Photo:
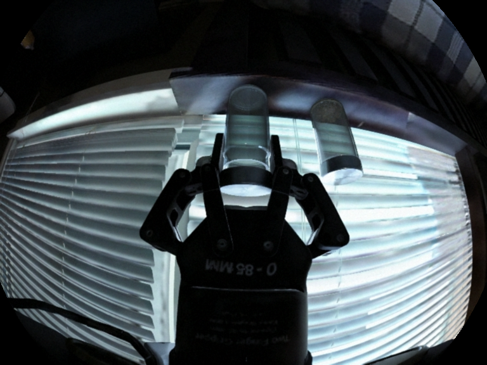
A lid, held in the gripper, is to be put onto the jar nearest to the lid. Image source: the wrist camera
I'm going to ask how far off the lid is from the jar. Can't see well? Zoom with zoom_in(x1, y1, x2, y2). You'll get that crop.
zoom_in(190, 120, 290, 220)
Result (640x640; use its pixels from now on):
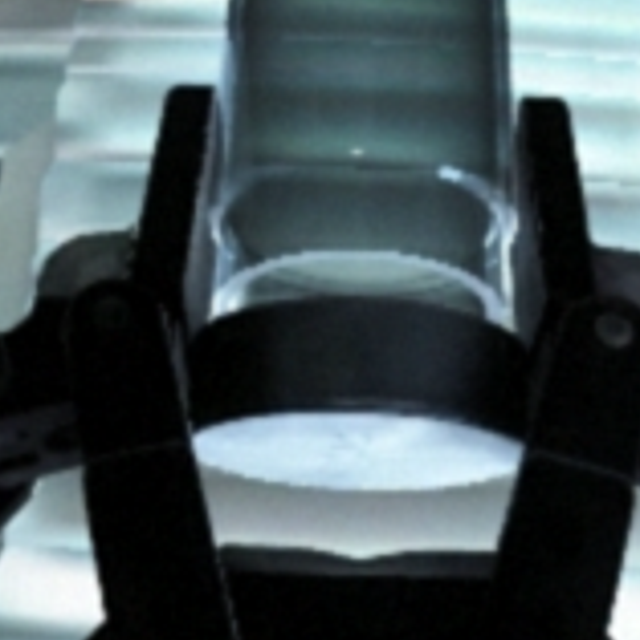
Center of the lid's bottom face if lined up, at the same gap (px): (357, 353)
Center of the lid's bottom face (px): (359, 355)
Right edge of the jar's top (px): (504, 323)
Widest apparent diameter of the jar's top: 291 px
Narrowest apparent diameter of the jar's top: 122 px
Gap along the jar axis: 5.1 mm
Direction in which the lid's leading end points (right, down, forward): [0.04, -0.96, 0.27]
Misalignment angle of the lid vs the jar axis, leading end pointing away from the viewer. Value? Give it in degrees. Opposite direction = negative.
-5
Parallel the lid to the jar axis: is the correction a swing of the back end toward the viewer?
Yes
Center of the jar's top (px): (358, 317)
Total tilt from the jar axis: 5°
